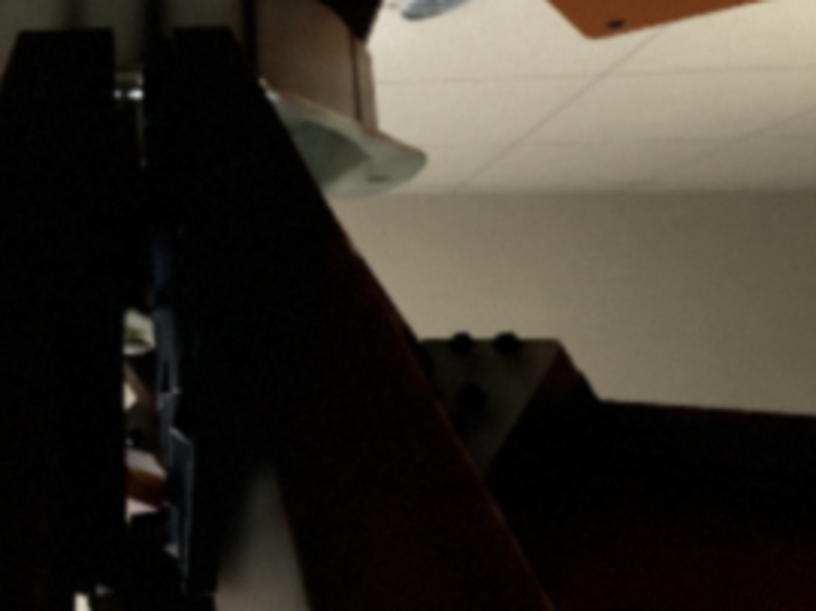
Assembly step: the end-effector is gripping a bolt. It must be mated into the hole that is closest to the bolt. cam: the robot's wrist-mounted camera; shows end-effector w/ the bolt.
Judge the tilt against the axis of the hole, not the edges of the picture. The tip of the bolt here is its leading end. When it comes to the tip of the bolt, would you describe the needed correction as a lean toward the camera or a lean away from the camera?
Toward
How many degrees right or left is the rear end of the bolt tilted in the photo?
2.6° right.
